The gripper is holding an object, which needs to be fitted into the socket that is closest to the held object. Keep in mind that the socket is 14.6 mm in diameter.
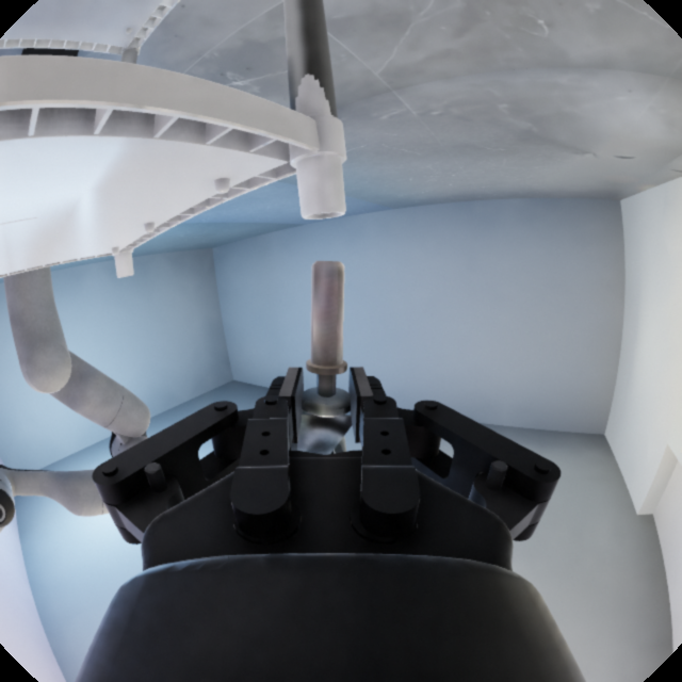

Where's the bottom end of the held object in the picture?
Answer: (328, 261)
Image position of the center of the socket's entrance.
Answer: (323, 215)
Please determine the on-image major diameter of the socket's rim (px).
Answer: 34 px
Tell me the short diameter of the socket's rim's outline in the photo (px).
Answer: 5 px
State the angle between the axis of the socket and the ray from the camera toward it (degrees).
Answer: 81°
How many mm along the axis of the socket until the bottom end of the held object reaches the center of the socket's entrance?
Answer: 21.0 mm
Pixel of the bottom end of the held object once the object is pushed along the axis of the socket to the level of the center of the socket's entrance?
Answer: (323, 215)
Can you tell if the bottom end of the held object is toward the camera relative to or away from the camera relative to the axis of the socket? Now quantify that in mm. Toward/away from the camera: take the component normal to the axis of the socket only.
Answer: Can't tell exactly from this view: somewhere between 9.0 mm toward and 4.0 mm away. A closer look or another angle would help.
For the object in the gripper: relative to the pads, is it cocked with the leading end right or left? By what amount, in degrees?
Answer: Right, 2°
